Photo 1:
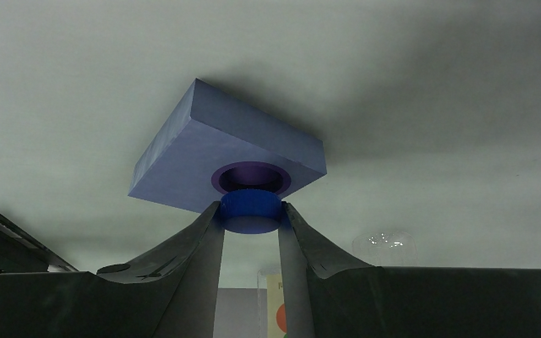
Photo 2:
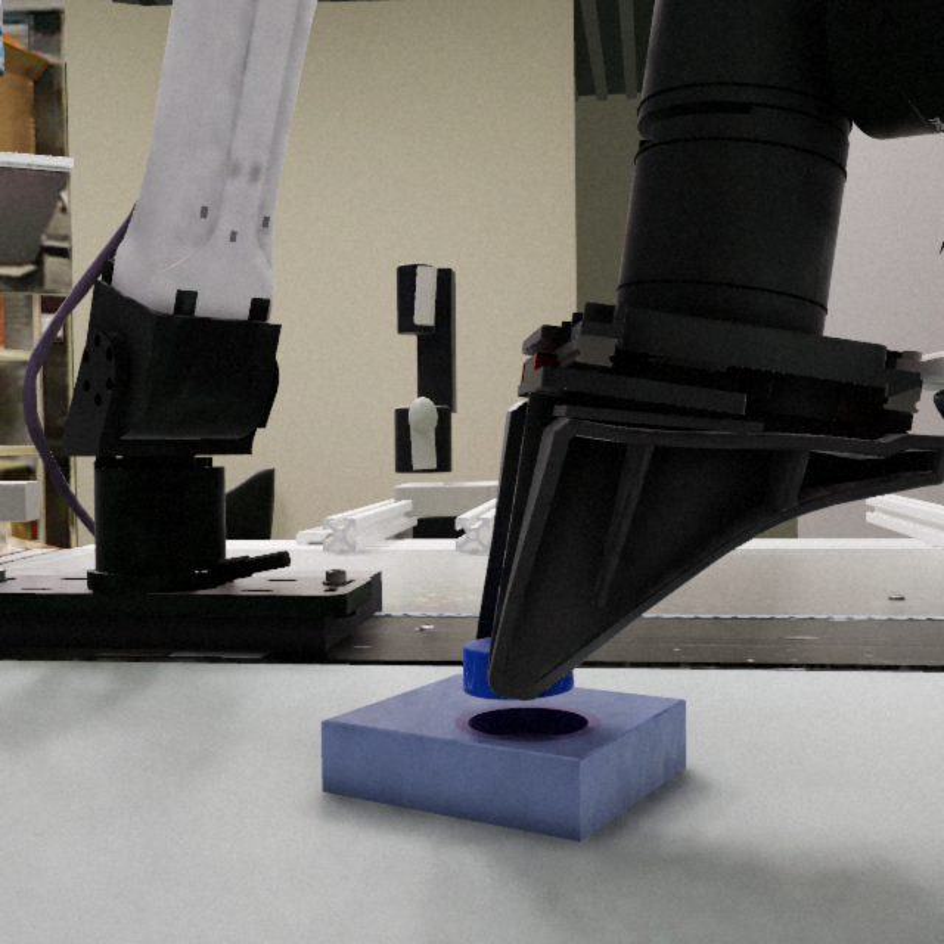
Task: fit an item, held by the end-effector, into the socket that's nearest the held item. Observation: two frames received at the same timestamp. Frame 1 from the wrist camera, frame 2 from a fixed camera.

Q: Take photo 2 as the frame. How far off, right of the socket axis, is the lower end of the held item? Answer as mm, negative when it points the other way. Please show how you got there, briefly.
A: Leading end at [518, 687], socket at [527, 721]
Gap along the axis ≈ 9.6 mm
Pushed straight in, it lands at [519, 722]
Its miss has a component of 8.7 px left
Scale that way ≈ 3.62 px/mm
Offset = 8.7 / 3.62 = 2.4 mm
Final answer: -2.4
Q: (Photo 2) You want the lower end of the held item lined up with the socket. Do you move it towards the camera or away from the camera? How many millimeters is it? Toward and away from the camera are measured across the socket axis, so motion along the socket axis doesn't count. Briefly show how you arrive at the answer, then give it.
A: Photo 2: leading end at [518, 687], socket at [527, 721]
Photo 1: leading end at [251, 202], socket at [251, 182]
Let g be the gap along the axis, d the offset away from photo 2's camera, and s the offset to the right in photo 2
s ≈ -2.4 mm
In photo 2 it looks 9.3 mm out along the axis: 0.97 g + 0.25 d = 9.3
In photo 1 it looks 0.1 mm across the axis (right is positive): -1.0 d + 0.09 s = 0.1
Solving: g = 9.7 mm, d = -0.3 mm
Final answer: 0.3 mm away
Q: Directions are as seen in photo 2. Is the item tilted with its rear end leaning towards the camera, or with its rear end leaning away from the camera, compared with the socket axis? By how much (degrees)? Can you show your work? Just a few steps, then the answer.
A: Leading end at [518, 687]
10 mm back along its center line: [517, 651]
If it were straight, that would be at [518, 651]
The difference has a component of 0.0 px away from the camera
At about 0.69 px/mm, that's 0.0 / 0.69 = 0.0 mm
Its rear end leans asin(0.0 / 10) = 0° that way
Final answer: 0°
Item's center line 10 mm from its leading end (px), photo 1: [250, 221]
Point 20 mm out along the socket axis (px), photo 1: [250, 219]
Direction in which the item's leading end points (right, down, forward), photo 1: [-0.01, -0.87, 0.49]
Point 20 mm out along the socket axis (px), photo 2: [527, 649]
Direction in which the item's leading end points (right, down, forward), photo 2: [0.05, 1.00, 0.02]
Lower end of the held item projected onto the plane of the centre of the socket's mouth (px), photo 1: [251, 185]
